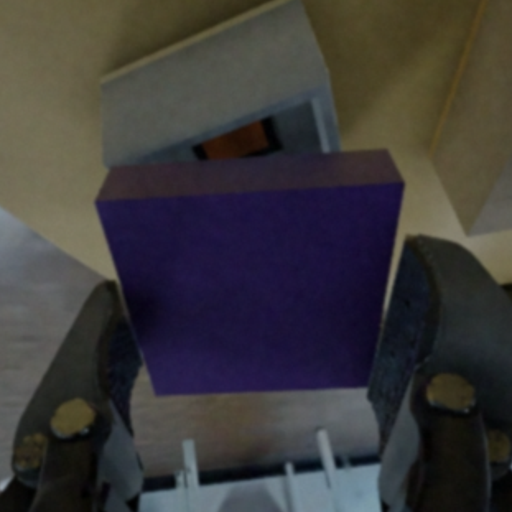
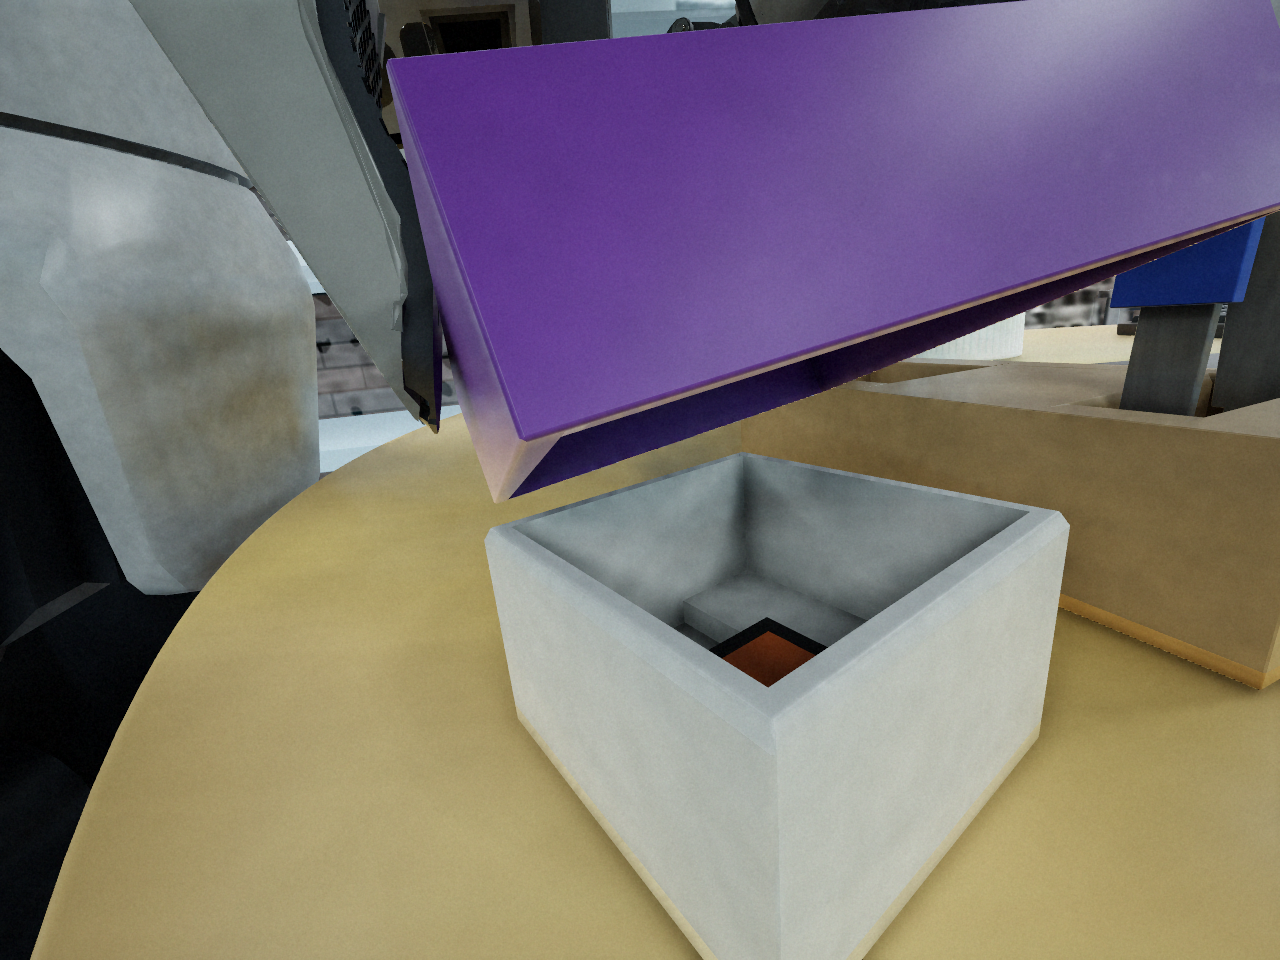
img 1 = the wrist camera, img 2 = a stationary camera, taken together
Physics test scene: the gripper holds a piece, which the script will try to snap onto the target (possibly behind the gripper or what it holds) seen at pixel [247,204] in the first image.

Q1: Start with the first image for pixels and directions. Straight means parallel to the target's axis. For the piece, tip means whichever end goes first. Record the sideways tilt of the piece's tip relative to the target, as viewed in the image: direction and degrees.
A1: Right, 6.3°
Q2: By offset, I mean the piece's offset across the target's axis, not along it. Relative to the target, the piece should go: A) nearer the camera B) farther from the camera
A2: A
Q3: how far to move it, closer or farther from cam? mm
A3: closer, 7.4 mm
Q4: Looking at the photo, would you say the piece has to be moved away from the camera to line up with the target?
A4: No
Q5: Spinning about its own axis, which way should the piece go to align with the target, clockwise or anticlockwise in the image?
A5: It should go anticlockwise.
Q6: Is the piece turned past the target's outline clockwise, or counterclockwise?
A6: clockwise
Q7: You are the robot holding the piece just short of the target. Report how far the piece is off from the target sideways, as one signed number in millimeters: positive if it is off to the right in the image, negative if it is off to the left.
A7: -1.9 mm
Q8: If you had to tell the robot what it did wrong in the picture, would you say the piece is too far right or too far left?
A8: I'd say it's too far left.
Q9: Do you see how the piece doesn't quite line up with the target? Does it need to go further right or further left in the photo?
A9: It needs to go further right.
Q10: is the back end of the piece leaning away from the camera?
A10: no
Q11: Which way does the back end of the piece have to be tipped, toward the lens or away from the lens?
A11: Away from the lens
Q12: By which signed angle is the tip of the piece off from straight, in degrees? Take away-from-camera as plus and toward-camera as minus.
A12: +20.0°
